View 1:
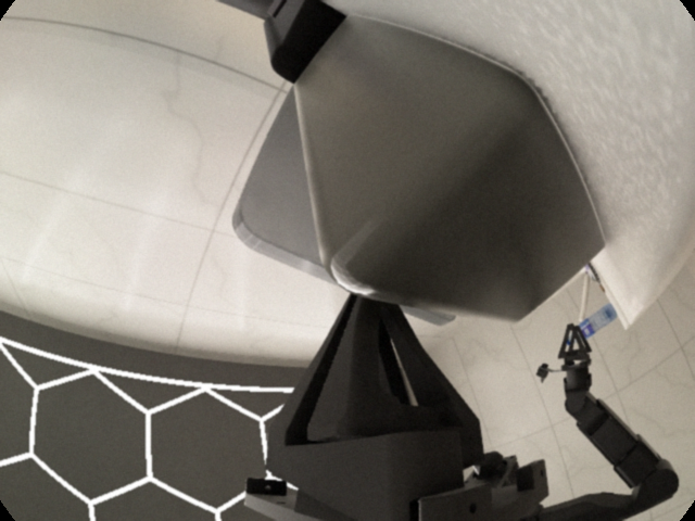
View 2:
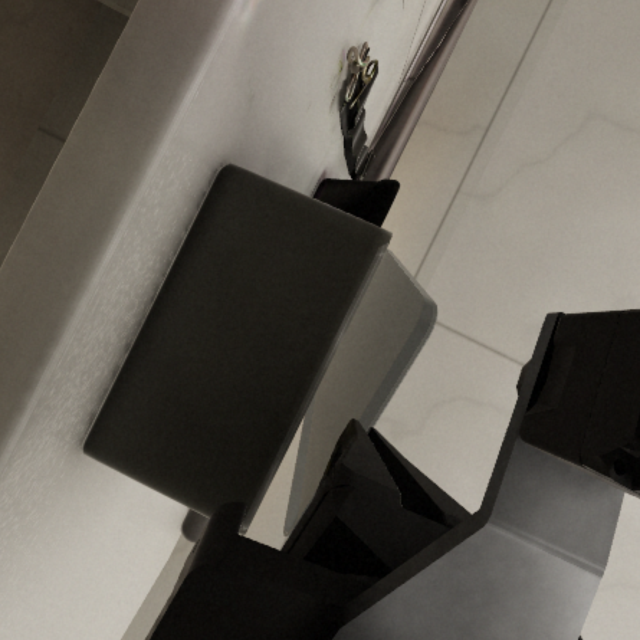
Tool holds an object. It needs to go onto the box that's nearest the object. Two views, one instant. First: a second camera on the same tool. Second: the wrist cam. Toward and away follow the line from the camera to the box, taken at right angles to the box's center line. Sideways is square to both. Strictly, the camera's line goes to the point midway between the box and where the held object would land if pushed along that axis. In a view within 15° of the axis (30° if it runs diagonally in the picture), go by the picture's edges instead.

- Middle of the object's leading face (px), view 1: (362, 171)
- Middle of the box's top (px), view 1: (396, 178)
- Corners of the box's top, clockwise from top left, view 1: (292, 81), (414, 150), (520, 327), (324, 290)
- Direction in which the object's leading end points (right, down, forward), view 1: [0.60, -0.53, -0.60]
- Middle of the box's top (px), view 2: (328, 337)
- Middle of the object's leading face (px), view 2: (348, 347)
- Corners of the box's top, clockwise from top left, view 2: (366, 246), (397, 229), (236, 552), (299, 382)
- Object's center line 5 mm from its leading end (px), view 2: (354, 350)
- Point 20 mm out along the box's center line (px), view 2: (355, 350)
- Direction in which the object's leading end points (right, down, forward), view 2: [-0.87, -0.47, -0.16]
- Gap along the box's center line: 17.9 mm
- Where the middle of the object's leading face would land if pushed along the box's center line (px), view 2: (326, 337)
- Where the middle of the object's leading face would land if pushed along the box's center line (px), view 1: (377, 153)
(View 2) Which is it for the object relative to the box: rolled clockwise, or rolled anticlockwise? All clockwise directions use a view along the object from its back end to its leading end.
Anticlockwise
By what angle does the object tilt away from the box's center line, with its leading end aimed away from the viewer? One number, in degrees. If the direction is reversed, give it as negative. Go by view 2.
-5
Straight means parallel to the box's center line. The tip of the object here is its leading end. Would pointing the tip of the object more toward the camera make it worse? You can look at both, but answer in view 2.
Yes
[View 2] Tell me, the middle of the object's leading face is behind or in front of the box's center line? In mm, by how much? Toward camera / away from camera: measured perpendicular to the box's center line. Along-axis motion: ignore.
28.0 mm behind
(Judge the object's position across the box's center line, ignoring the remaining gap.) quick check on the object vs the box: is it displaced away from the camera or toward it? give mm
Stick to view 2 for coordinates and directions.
away from the camera, 28.0 mm
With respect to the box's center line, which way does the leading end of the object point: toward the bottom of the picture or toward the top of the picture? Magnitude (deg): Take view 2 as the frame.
1° up
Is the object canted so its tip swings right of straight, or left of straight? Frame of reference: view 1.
Right
